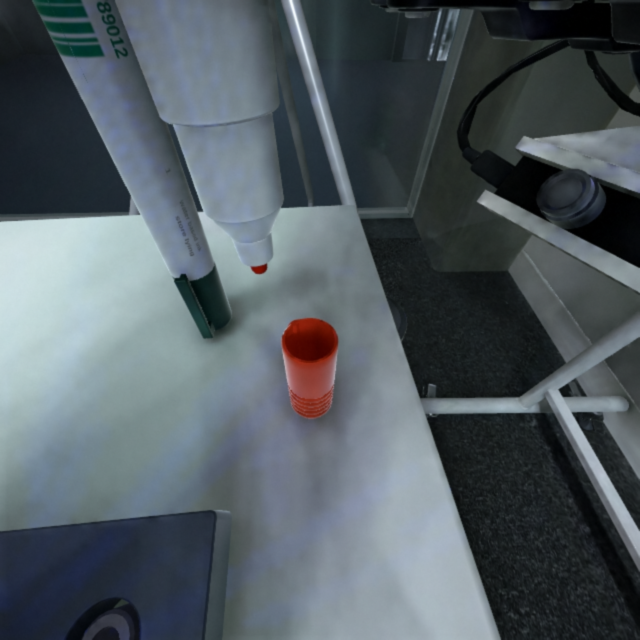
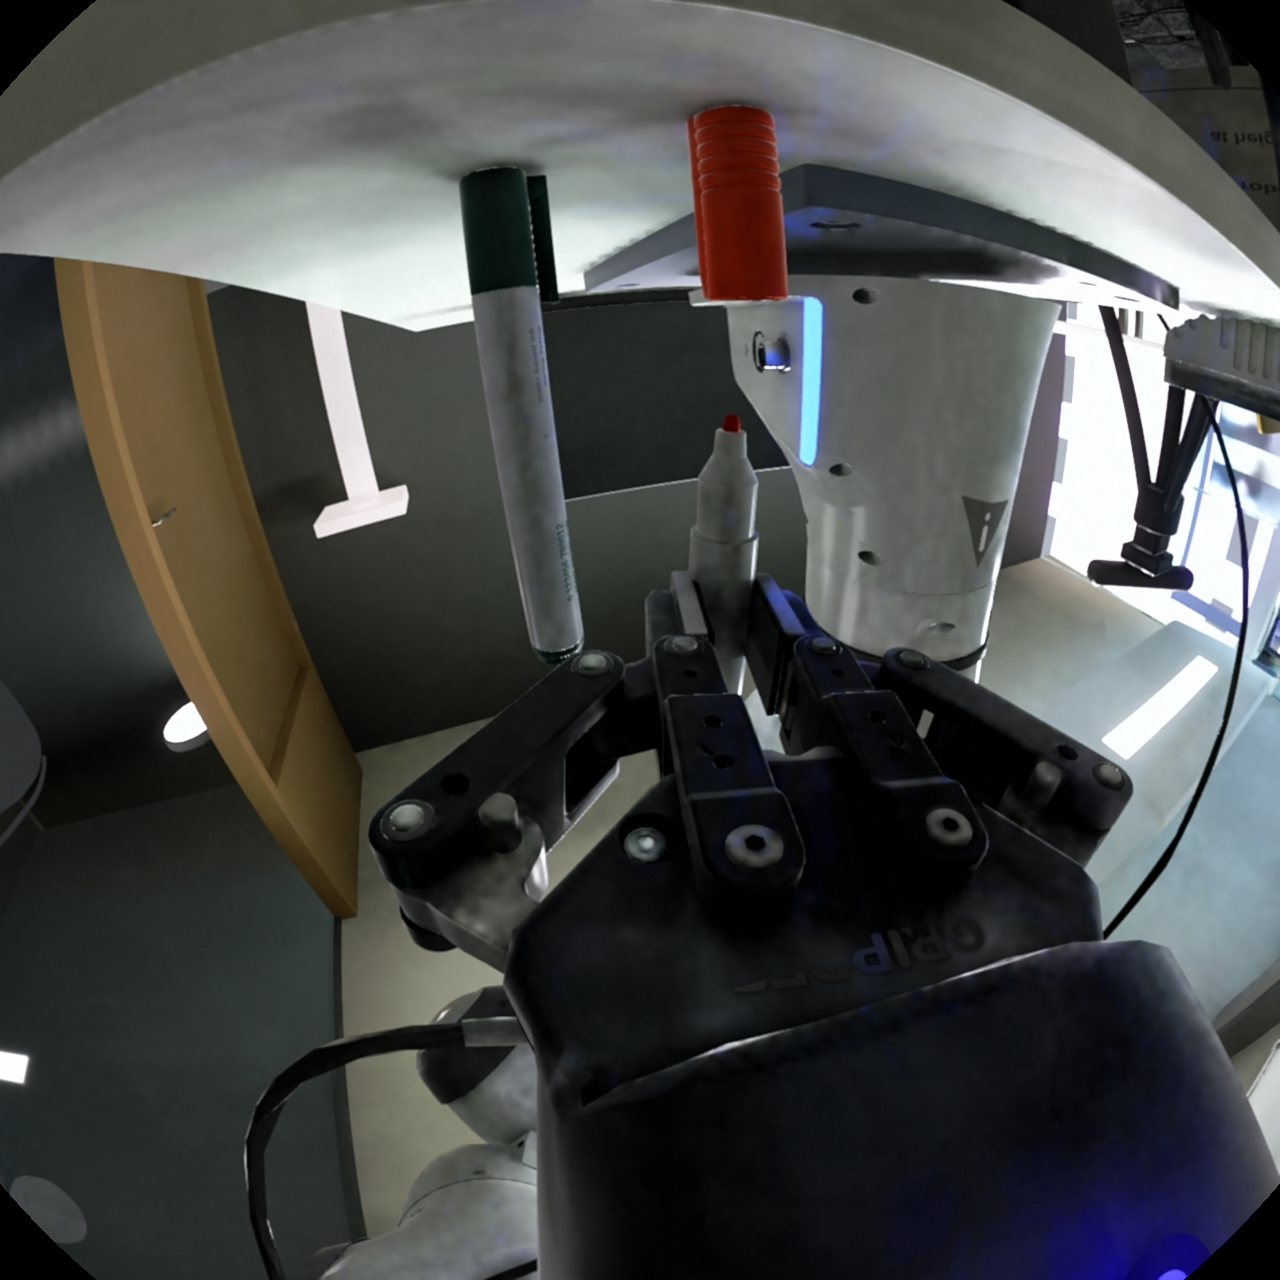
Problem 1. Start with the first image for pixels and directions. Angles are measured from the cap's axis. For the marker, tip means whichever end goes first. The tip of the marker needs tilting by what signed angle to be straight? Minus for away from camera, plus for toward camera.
-5.3°
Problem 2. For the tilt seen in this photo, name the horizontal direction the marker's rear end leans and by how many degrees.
Left, 2.5°
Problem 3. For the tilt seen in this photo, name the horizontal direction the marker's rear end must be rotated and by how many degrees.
Right, 2.5°
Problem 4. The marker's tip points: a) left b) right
b
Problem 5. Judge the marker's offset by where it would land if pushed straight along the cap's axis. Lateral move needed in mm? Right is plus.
10.4 mm
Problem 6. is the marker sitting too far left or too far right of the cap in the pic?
too far left
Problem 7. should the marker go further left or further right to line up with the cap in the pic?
further right
